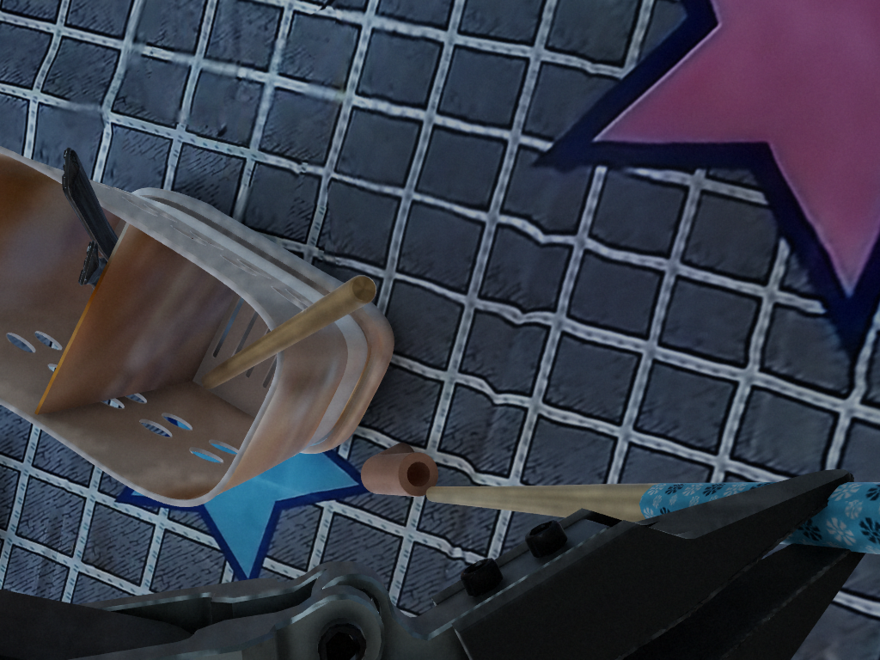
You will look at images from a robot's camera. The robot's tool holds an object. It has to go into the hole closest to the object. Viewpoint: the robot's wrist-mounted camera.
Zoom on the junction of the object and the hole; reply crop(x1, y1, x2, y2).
crop(390, 440, 500, 550)
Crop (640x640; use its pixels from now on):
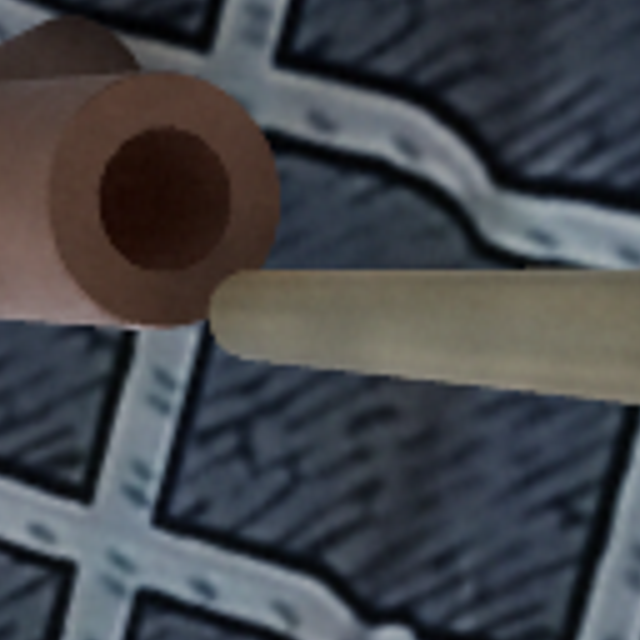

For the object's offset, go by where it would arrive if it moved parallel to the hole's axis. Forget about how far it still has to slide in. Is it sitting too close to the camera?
No

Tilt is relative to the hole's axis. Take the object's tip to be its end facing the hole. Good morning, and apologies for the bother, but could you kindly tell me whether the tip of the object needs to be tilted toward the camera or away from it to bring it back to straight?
Toward

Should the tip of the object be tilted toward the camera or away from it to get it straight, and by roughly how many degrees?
Toward the camera, 7°
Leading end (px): [246, 314]
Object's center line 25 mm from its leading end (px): [360, 320]
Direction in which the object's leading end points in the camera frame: [-0.29, 0.18, 0.94]
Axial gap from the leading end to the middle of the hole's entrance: 2.8 mm
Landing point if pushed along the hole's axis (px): [229, 313]
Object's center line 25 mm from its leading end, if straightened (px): [403, 323]
